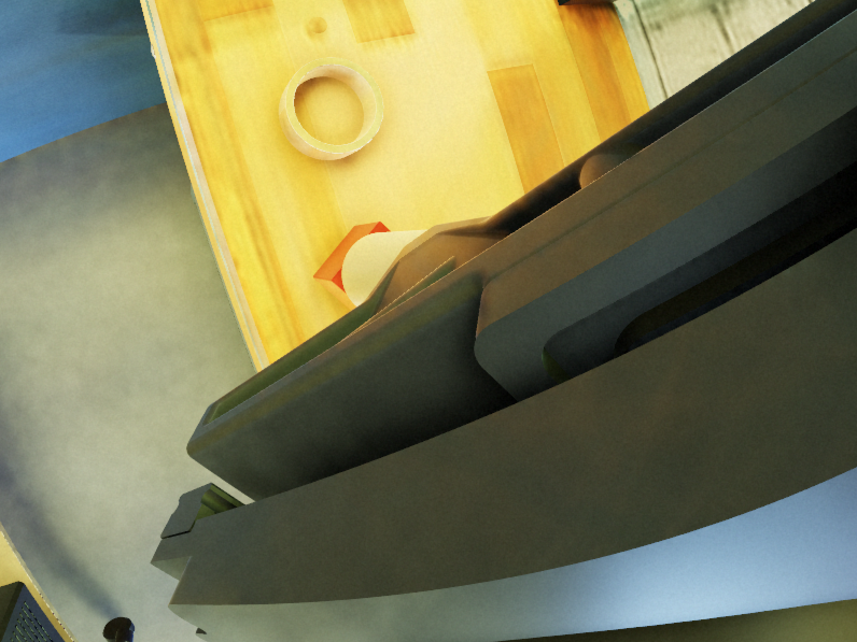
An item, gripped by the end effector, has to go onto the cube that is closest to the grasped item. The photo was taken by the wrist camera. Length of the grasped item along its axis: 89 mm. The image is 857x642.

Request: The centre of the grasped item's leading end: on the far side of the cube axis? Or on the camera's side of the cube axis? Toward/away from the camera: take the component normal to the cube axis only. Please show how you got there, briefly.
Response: Leading end at [380, 273], cube at [385, 276]
Gap along the axis ≈ 2.2 mm
Pushed straight on, it lands at [377, 273]
Its miss has a component of 7.6 px towards the camera
Scale that way ≈ 2.62 px/mm
Offset = 7.6 / 2.62 = 2.9 mm
Answer: Camera's side
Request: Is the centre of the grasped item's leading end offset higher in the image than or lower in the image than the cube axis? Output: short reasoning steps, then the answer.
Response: Leading end at [380, 273], cube at [385, 276]
Gap along the axis ≈ 2.2 mm
Pushed straight on, it lands at [377, 273]
Its miss has a component of 2.2 px up in the image
Scale that way ≈ 2.8 px/mm
Offset = 2.2 / 2.8 = 0.8 mm
Answer: Higher
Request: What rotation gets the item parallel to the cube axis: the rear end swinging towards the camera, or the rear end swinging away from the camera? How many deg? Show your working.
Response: If it were straight, the item would be seen about 20° from end-on
It's seen about 21° from end-on
Its rear end leans 21 - 20 = 1° away from the camera, so its leading end points towards the camera
Answer: 1° towards
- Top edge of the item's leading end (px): [383, 232]
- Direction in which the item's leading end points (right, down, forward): [-0.34, -0.09, 0.94]
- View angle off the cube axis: 21°
